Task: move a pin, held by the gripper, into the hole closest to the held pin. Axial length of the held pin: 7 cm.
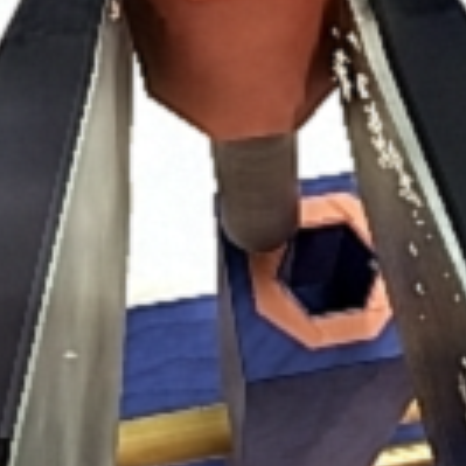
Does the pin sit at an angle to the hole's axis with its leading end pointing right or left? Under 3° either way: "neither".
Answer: Right

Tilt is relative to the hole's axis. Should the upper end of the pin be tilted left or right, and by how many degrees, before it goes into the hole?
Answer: Right, 4 degrees

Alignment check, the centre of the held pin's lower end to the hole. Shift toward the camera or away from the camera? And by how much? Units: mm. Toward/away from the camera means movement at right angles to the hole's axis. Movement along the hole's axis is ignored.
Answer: Toward, 3 mm

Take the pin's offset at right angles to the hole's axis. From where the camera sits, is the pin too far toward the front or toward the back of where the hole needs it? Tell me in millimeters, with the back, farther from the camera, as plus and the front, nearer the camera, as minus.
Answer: +3 mm

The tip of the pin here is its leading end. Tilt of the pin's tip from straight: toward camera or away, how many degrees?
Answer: Toward, 4°

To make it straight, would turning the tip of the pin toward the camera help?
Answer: No
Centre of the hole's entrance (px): (329, 268)
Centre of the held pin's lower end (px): (262, 231)
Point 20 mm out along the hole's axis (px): (341, 214)
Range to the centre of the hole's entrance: 16.8 cm
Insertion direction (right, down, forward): [-0.11, 0.37, 0.92]
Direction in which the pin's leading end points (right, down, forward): [-0.05, 0.44, 0.90]
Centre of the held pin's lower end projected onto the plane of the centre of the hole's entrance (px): (262, 233)
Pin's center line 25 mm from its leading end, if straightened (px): (267, 157)
